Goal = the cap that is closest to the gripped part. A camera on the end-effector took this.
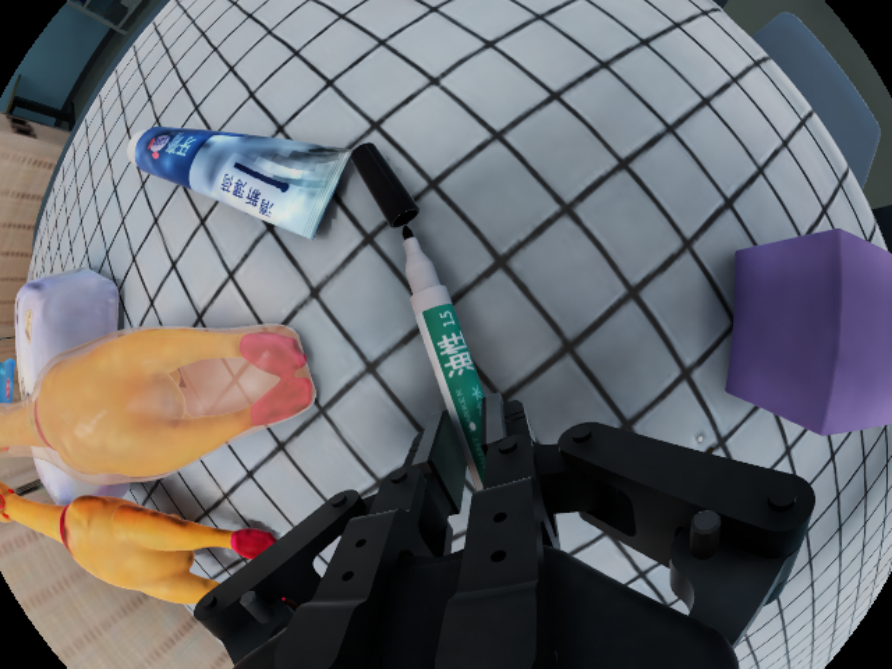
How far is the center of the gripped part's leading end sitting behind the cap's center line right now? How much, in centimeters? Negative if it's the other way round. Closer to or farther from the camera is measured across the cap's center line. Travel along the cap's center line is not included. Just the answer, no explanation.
-0.21
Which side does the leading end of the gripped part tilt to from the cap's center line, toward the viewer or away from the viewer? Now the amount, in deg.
Away, 9°
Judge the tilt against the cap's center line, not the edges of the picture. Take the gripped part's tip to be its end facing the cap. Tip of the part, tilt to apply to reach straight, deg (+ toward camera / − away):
9°
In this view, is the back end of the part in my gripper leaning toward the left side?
Yes
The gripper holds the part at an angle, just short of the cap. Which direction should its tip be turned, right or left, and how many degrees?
Left, 11 degrees
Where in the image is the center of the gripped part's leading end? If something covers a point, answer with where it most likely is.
(404, 226)
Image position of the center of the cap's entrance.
(405, 218)
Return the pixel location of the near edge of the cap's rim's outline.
(402, 213)
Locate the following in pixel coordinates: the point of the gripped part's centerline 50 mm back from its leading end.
(443, 337)
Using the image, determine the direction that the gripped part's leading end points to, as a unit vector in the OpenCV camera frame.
[-0.33, -0.93, 0.16]
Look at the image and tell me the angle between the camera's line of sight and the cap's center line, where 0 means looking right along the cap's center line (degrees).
69°
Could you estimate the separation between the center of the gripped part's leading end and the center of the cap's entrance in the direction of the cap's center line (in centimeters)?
0.40 cm
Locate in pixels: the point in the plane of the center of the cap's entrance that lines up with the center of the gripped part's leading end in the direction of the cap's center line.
(400, 219)
